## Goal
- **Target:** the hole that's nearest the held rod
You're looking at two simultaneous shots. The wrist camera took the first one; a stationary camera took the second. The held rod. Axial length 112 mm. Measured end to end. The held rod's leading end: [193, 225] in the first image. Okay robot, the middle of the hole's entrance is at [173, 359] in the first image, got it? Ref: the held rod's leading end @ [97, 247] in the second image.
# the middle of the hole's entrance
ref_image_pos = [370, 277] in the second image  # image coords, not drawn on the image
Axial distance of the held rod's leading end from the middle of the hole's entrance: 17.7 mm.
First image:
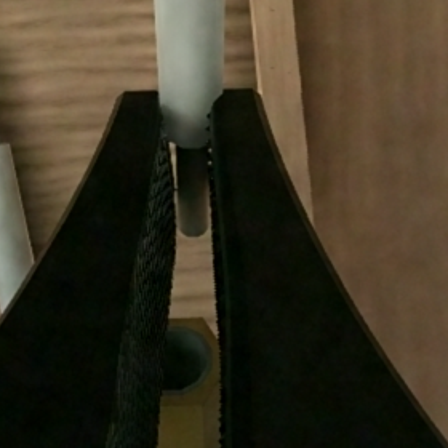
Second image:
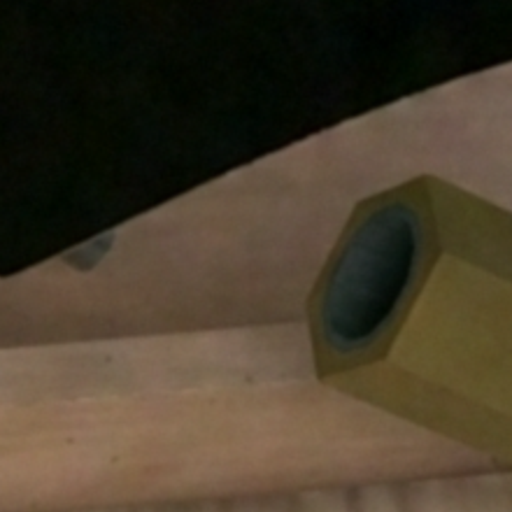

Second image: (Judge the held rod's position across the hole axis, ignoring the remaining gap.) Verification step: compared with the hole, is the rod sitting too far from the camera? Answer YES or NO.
YES

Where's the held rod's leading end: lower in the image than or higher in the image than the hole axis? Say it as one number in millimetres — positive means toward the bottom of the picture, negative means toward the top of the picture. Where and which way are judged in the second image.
6.1

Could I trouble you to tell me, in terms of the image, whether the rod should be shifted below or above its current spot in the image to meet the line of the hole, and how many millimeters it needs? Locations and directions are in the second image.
Above, 6.1 mm

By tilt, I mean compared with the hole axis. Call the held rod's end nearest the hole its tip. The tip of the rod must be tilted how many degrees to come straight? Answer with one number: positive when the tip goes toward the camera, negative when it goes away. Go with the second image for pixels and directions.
+4°

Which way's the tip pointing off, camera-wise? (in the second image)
Away from the camera.

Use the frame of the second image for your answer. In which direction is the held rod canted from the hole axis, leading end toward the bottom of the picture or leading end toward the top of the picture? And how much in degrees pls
9° down

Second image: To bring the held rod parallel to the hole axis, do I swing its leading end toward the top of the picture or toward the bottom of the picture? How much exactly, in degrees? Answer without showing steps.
9° up
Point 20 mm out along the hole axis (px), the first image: [167, 266]
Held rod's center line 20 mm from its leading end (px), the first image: [192, 136]
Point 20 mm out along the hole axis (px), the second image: [145, 176]
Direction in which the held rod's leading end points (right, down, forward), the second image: [0.78, 0.43, 0.45]
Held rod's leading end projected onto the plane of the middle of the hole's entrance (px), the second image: [287, 329]
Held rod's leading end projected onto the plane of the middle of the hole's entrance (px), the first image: [197, 304]
